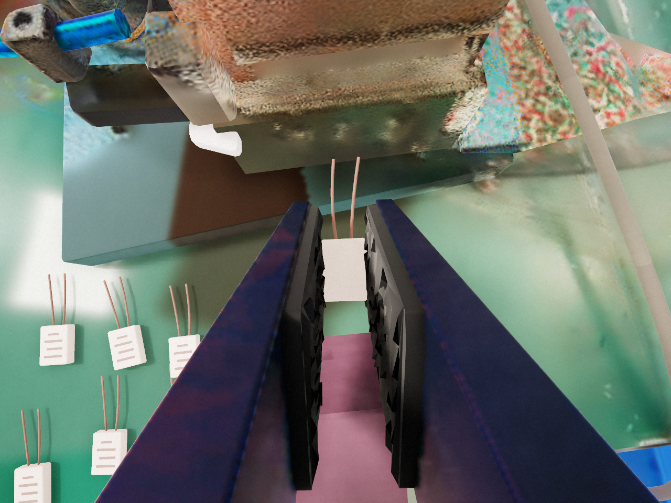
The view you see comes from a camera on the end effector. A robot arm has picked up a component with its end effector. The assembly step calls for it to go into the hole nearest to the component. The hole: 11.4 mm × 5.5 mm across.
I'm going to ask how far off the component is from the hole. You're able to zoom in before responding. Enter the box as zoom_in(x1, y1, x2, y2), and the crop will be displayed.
zoom_in(170, 80, 480, 390)
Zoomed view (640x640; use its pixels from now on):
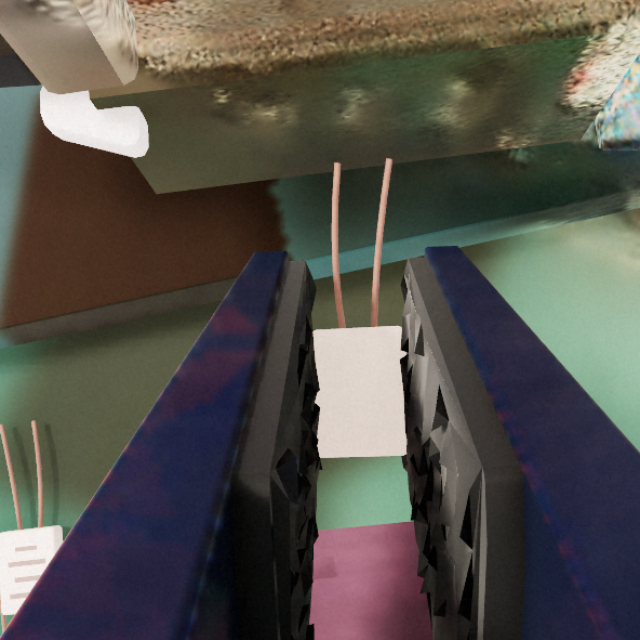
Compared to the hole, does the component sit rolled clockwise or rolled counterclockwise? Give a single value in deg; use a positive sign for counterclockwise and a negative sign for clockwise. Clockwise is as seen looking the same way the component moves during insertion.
-9
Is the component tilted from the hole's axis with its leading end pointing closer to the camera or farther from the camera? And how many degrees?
closer, 18 deg
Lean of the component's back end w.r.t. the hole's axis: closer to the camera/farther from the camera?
farther
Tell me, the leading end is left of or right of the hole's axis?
right
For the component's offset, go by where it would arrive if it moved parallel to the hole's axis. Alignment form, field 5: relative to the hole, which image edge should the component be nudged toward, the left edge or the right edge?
Left edge
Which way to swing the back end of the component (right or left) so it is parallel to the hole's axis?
left
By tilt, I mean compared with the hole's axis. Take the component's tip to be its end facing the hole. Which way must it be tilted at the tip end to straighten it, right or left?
right
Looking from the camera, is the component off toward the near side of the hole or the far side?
Near side
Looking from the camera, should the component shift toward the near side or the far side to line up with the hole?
Far side
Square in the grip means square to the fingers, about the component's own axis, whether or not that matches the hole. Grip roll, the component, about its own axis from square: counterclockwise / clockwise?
clockwise
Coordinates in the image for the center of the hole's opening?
[292, 570]
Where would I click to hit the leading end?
[362, 456]
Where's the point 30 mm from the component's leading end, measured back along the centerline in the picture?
[354, 198]
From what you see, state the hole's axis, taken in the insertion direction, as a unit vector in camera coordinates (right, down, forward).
[0.09, 0.97, 0.24]
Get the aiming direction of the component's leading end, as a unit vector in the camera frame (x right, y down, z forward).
[0.03, 1.00, -0.08]
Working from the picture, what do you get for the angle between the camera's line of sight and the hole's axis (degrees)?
62 deg
